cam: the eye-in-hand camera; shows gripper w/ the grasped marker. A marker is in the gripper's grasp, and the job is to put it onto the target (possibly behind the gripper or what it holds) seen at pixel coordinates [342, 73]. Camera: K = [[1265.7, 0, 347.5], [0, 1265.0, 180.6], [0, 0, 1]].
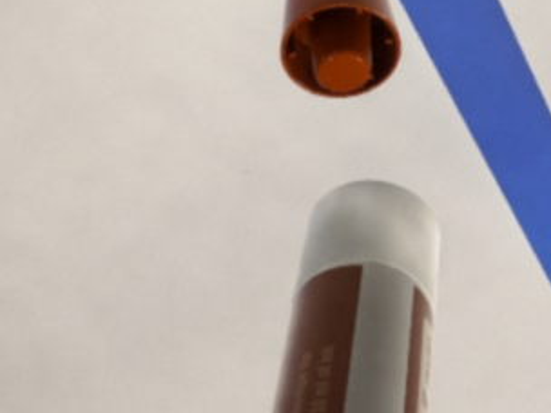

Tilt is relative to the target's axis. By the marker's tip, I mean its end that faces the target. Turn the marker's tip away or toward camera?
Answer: toward
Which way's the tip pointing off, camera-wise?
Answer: Away from the camera.
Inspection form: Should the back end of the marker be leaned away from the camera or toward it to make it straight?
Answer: The back end should be leaned 9.5° away from the camera.
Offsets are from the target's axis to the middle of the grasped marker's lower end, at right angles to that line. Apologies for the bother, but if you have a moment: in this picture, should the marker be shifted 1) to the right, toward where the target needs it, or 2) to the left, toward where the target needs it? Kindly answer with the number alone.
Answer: 2
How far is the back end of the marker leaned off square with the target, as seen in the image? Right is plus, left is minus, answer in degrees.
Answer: -8.0°
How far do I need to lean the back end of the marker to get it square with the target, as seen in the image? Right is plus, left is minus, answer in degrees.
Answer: 8.0°
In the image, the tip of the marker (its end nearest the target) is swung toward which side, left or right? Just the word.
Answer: right
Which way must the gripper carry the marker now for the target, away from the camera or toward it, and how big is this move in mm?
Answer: Away from the camera, 2.0 mm.
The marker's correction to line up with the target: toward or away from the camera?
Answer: Away
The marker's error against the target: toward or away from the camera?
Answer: Toward
